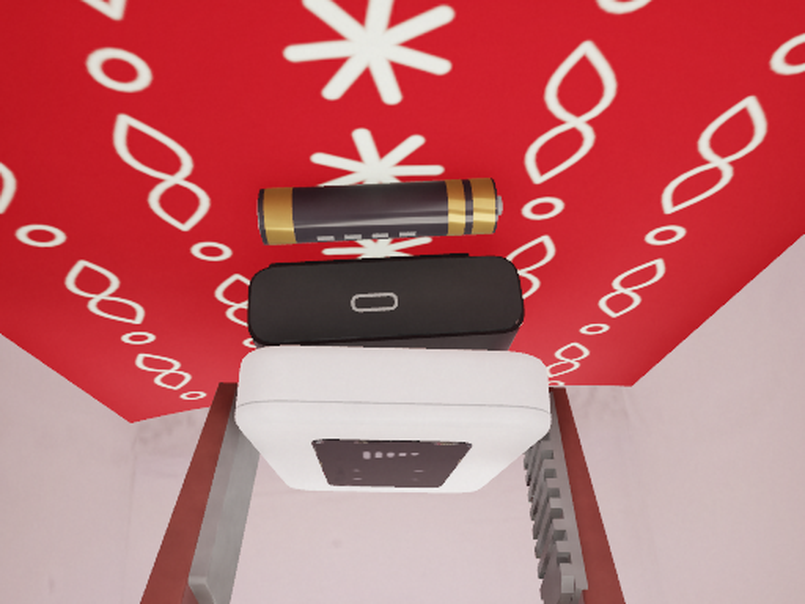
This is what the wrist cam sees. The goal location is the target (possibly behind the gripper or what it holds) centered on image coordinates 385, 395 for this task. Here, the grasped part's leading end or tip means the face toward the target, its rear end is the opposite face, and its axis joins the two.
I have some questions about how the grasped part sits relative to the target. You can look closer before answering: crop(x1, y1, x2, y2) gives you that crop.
crop(100, 90, 590, 580)
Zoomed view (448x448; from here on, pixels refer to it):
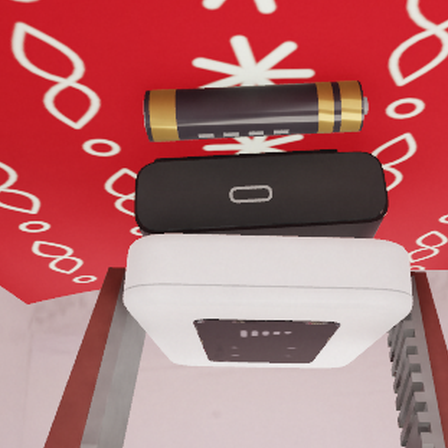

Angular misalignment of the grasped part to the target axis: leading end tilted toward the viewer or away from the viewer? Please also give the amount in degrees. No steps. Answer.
1° toward

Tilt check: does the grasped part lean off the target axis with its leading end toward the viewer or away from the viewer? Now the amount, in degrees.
1° toward

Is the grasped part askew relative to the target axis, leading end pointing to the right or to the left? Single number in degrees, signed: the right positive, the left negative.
+4

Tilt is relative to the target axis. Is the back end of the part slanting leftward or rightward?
It slants leftward.

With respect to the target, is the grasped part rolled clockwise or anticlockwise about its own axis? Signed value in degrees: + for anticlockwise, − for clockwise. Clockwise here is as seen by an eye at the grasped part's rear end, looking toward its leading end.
-1

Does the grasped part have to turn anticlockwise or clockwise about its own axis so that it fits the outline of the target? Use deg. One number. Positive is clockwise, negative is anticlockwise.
-1

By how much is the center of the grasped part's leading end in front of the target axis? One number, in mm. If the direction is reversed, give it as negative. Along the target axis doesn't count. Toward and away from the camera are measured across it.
+3.4

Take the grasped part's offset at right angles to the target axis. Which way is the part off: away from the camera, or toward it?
toward

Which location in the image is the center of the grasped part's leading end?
(264,291)

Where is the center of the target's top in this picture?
(260,279)

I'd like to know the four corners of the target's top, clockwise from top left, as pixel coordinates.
(140,233), (382,221), (337,308), (181,316)

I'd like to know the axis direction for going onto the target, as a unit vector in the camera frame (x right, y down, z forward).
[-0.06, -0.91, 0.41]

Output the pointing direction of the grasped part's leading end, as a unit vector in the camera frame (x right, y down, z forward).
[0.01, -0.92, 0.39]

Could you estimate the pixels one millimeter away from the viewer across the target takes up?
1.0

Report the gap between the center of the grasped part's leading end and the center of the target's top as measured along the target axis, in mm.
4.6

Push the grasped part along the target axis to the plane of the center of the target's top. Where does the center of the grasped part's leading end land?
(263,275)
